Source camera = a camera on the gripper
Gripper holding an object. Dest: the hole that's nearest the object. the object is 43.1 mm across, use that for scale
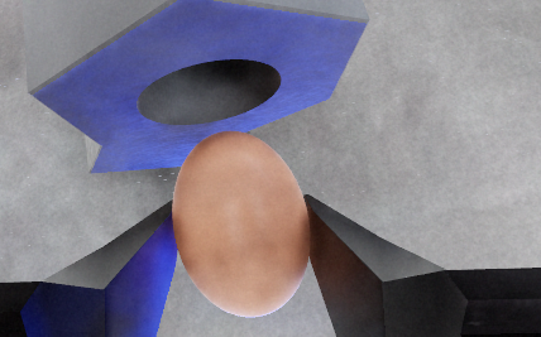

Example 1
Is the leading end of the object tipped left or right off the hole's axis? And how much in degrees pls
left, 1 degree
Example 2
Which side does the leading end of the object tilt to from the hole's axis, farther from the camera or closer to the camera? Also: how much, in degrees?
closer, 29 degrees
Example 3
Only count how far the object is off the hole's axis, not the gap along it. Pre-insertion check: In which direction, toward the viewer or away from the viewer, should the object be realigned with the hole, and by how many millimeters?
Away from the viewer, 7.5 mm
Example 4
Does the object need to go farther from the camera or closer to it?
Farther from the camera, by 7.5 mm.
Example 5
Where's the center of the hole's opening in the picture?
(210, 97)
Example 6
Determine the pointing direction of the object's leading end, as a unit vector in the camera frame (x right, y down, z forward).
[-0.21, -0.96, -0.19]
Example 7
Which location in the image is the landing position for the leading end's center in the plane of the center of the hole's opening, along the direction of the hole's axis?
(210, 87)
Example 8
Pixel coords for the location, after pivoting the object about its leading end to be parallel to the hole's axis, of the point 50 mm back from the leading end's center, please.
(257, 304)
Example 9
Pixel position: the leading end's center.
(220, 132)
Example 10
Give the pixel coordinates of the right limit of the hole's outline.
(281, 82)
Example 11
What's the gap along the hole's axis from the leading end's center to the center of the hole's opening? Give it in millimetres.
15.5 mm
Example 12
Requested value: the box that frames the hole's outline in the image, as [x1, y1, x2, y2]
[136, 59, 280, 125]
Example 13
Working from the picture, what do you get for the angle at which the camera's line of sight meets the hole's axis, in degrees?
66 degrees
